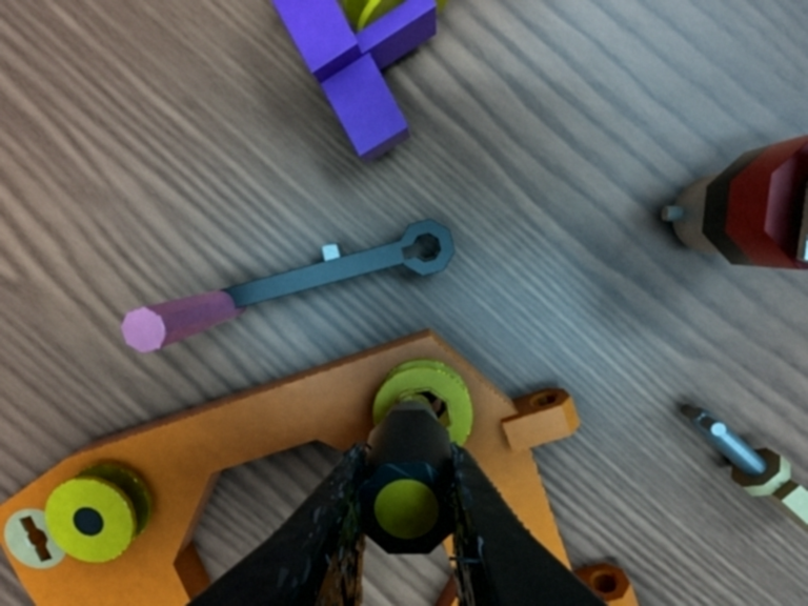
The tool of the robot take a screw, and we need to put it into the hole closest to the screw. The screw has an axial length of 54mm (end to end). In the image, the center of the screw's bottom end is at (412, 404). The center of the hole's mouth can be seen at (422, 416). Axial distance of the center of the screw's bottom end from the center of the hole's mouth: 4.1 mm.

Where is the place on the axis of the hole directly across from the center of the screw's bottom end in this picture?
(422, 421)

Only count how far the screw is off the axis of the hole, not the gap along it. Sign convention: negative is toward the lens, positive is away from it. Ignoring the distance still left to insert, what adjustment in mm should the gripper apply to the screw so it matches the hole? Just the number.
5.5

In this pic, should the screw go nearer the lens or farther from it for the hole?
Farther

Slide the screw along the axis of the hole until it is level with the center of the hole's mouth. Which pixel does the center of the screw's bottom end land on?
(412, 400)

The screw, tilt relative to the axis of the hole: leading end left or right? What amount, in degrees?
1° left

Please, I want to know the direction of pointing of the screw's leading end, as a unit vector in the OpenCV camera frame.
[0.04, -0.15, 0.99]

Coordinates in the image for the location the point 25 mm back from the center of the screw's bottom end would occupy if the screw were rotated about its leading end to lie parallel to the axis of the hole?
(408, 441)

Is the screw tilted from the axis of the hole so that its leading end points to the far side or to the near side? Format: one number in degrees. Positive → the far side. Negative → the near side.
0

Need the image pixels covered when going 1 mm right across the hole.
3.0

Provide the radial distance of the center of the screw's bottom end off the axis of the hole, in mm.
6.6
